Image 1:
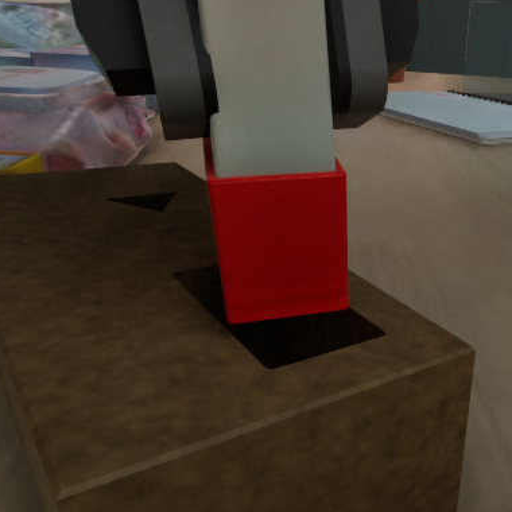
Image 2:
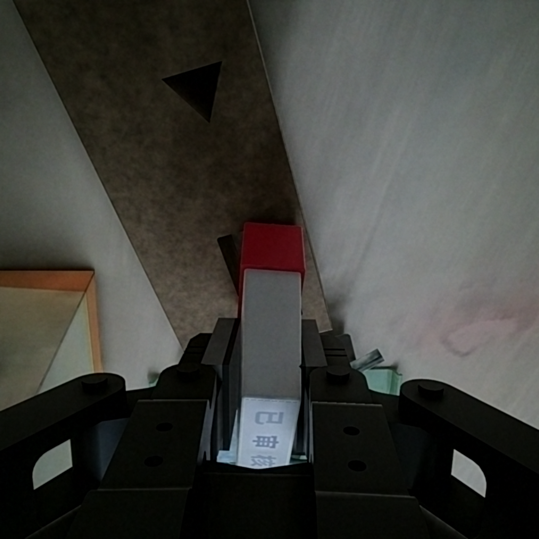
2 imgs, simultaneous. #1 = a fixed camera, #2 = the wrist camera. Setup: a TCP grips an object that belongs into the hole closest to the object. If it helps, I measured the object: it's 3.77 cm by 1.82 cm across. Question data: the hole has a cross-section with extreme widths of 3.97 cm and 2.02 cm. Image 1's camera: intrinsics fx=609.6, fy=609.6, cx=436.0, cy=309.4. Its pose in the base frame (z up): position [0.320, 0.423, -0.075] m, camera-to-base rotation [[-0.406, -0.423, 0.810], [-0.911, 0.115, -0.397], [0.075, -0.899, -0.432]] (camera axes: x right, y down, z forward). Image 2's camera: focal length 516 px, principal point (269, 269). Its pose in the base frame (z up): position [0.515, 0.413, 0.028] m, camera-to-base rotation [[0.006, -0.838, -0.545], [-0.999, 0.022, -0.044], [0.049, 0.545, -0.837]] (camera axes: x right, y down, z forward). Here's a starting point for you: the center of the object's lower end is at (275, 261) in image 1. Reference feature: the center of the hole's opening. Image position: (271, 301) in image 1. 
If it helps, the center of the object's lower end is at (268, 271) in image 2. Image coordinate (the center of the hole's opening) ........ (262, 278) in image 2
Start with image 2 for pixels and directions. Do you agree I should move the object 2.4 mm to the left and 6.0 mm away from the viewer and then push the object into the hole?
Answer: No. Swing the object's tail end 4 degrees to the right and 5 degrees toward the viewer, pivoting on its leading end. Turn it 20 degrees anticlockwise, as seen from its tail end. Then make that move, and guide it straight in.
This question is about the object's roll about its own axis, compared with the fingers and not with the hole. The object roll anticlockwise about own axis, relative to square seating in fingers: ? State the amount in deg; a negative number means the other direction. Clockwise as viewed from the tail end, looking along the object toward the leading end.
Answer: -4
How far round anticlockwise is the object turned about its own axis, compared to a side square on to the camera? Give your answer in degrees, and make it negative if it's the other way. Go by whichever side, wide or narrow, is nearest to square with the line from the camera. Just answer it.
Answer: -4
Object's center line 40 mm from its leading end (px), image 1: (252, 8)
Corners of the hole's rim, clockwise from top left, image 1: (170, 273), (273, 254), (388, 334), (268, 370)
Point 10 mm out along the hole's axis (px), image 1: (269, 245)
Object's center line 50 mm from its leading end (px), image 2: (266, 391)
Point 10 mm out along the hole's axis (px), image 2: (263, 295)
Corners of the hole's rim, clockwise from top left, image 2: (216, 238), (275, 222), (303, 315), (250, 328)
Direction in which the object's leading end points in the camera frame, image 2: [0.01, -0.62, 0.79]
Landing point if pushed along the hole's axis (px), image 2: (267, 263)
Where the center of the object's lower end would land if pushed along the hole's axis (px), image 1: (276, 286)
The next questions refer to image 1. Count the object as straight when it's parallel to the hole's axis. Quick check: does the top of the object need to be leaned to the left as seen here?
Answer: No.
